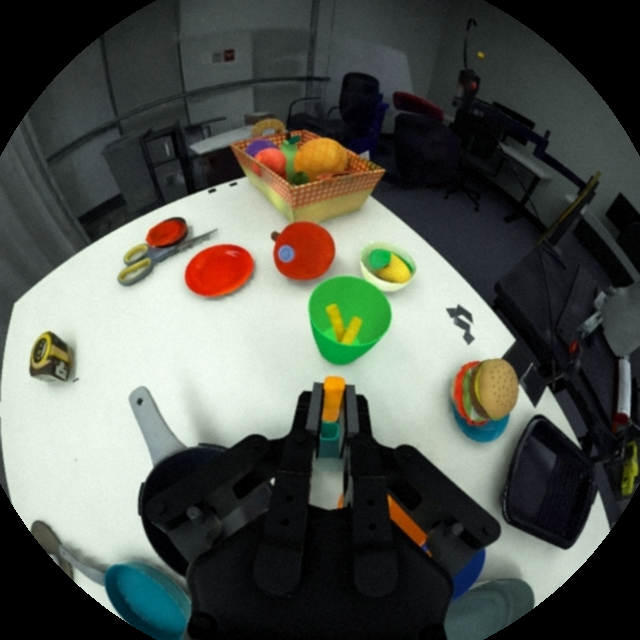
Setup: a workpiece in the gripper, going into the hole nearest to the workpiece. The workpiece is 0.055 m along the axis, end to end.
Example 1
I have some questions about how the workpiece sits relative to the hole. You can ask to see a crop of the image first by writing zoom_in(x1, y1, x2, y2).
zoom_in(270, 360, 370, 460)
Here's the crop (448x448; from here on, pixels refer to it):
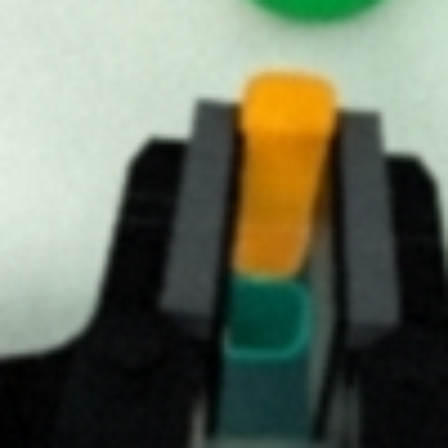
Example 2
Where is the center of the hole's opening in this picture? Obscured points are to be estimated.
(256, 316)
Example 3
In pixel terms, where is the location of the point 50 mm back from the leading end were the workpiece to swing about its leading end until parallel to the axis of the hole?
(262, 66)
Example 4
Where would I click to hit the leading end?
(266, 253)
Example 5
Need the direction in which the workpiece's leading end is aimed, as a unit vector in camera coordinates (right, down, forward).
[-0.02, 0.66, 0.75]
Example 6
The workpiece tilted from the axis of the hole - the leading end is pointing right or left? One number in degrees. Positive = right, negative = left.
-3
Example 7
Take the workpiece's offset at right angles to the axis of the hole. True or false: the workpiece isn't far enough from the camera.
False
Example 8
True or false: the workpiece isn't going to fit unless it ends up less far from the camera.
True
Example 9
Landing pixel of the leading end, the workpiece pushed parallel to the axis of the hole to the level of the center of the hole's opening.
(267, 304)
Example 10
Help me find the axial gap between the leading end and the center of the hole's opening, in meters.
0.0198 m
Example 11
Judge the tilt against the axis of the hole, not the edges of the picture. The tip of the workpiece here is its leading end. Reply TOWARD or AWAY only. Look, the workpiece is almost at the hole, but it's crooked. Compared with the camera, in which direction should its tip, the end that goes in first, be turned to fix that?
TOWARD
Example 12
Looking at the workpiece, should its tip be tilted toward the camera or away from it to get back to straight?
toward
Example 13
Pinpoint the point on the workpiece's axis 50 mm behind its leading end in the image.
(289, 118)
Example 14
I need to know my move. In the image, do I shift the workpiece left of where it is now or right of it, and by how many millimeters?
Left of it, 2.0 mm
